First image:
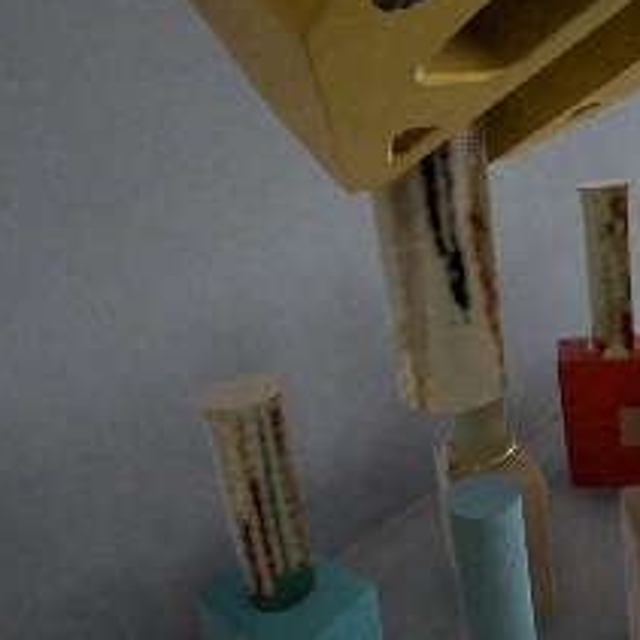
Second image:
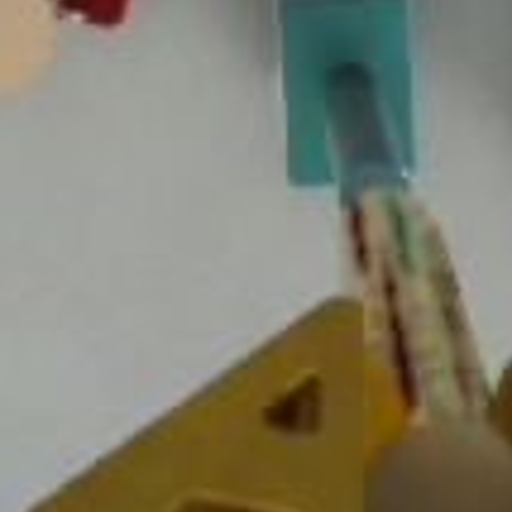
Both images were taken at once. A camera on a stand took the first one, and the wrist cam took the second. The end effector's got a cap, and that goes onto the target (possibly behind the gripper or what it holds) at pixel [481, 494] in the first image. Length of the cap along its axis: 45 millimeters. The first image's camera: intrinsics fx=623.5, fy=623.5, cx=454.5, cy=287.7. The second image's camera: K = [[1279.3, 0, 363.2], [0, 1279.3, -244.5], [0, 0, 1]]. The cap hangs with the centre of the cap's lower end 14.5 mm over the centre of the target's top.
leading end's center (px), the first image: x=453, y=388
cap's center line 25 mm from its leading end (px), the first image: x=427, y=176
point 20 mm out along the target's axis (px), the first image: x=462, y=344
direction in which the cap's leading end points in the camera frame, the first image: [0.11, 0.95, 0.28]
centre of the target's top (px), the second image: x=374, y=197
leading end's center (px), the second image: x=385, y=237
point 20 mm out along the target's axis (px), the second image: x=393, y=275
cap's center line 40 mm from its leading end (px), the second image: x=434, y=465
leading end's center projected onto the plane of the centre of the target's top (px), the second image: x=371, y=184
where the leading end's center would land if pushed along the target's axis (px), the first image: x=467, y=494
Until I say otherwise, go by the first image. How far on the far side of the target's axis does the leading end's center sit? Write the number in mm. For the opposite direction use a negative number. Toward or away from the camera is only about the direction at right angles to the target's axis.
0
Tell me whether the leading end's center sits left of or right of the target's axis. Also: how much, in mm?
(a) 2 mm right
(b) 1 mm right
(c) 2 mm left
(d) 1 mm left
c
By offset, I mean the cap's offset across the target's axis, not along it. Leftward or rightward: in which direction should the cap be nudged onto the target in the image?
Rightward
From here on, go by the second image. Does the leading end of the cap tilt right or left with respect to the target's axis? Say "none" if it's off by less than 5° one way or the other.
none
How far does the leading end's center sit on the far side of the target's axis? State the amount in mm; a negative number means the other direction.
-2
